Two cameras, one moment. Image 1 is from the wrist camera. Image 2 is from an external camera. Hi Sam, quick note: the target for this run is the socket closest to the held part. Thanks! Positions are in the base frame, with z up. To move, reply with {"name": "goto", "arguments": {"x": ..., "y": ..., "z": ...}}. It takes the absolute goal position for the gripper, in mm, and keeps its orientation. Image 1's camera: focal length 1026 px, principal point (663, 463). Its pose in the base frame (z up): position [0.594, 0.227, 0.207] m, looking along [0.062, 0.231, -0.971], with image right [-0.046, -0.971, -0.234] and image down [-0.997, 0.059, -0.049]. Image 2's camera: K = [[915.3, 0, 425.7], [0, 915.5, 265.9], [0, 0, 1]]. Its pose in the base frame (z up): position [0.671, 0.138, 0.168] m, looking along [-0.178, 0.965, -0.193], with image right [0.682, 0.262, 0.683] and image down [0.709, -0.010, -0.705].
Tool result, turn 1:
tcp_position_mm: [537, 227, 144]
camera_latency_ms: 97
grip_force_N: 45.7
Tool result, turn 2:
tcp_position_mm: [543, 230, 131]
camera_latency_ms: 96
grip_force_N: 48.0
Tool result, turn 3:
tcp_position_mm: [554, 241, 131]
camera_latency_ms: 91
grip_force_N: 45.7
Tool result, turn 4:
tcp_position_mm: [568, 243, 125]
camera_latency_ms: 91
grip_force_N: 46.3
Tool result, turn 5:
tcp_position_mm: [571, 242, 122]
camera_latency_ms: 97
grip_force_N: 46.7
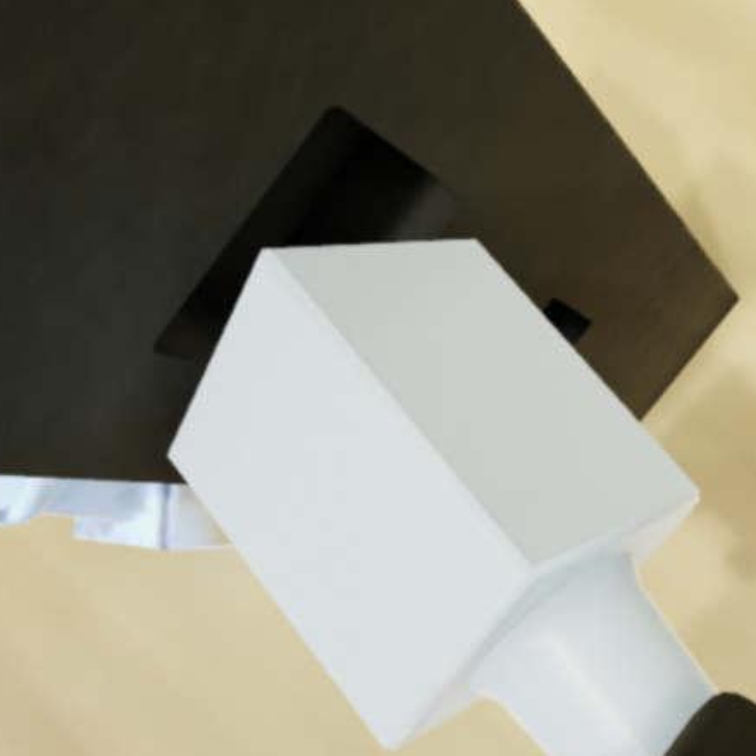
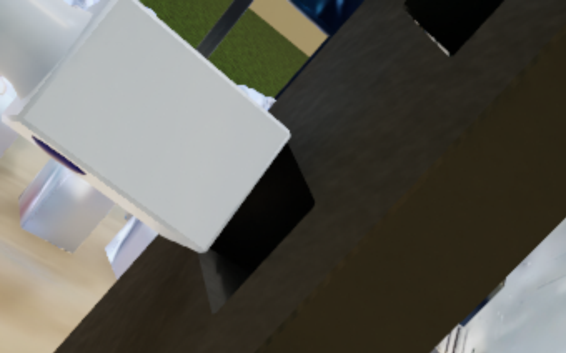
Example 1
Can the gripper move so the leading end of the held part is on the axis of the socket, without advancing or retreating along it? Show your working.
Now at [571, 242, 122]
Move by [4, -3, -1]
x: 571 + 4 = 575
y: 242 - 3 = 239
z: 122 - 1 = 121
Final answer: {"name": "goto", "arguments": {"x": 575, "y": 239, "z": 121}}
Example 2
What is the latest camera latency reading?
97 ms
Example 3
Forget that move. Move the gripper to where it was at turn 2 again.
{"name": "goto", "arguments": {"x": 543, "y": 230, "z": 131}}
